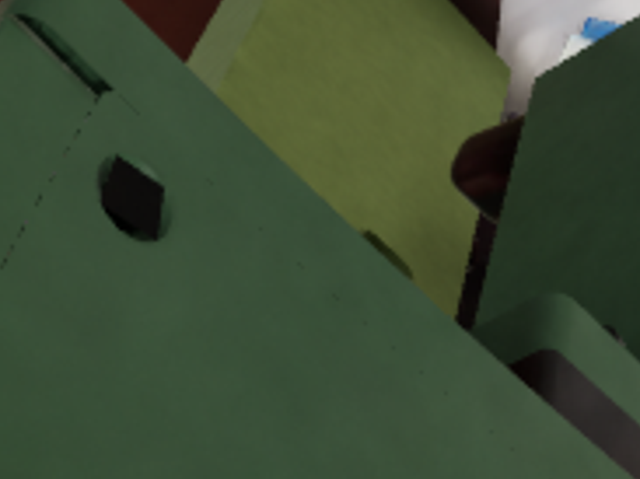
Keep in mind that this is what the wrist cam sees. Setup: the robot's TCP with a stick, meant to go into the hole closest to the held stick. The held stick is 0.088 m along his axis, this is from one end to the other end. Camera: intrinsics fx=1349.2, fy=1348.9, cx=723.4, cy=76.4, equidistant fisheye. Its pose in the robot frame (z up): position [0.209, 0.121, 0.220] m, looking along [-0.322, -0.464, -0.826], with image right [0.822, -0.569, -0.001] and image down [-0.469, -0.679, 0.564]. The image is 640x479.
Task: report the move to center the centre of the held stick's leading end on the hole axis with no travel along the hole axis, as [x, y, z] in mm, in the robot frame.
[0.0, -0.8, 8.8]
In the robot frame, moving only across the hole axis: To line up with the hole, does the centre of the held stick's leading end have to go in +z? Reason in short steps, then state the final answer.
Move down in the image ≈ 4.9 mm, along [0.00, -0.88, 0.48]
Move away from the camera ≈ -7.4 mm, along [0.00, -0.48, -0.88]
z: 4.9 × 0.48 + -7.4 × -0.88 = 8.9 mm
=> yes
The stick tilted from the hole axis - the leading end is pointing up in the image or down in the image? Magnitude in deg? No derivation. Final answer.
8° up
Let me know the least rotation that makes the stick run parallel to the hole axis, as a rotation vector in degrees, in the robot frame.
[0, 16, 0]
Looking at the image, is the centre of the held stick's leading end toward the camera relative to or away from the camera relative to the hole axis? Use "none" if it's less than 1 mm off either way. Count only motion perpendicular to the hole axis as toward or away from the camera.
away
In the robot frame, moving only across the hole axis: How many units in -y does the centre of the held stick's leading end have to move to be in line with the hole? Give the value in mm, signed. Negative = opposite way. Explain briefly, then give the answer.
Move down in the image ≈ 4.9 mm, along [0.00, -0.88, 0.48]
Move away from the camera ≈ -7.4 mm, along [0.00, -0.48, -0.88]
y: 4.9 × -0.88 + -7.4 × -0.48 = -0.8 mm
=> 0.8
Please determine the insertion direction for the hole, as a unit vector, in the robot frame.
[-1.00, 0.00, 0.00]
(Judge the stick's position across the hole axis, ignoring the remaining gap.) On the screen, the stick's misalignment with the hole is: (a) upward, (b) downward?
(a) upward
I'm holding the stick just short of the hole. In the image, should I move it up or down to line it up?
down
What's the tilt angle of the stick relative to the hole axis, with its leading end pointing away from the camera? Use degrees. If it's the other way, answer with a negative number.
14
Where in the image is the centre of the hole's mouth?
(383, 273)
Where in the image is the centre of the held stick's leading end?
(473, 183)
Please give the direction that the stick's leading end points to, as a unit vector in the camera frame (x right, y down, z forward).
[-0.79, 0.29, 0.53]
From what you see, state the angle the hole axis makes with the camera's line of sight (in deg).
55
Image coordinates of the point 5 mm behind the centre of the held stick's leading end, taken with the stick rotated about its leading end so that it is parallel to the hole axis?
(499, 168)
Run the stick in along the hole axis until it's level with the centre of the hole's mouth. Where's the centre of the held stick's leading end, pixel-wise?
(390, 232)
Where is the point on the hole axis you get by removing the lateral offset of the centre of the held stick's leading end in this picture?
(468, 225)
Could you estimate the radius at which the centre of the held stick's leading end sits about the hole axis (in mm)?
8.9
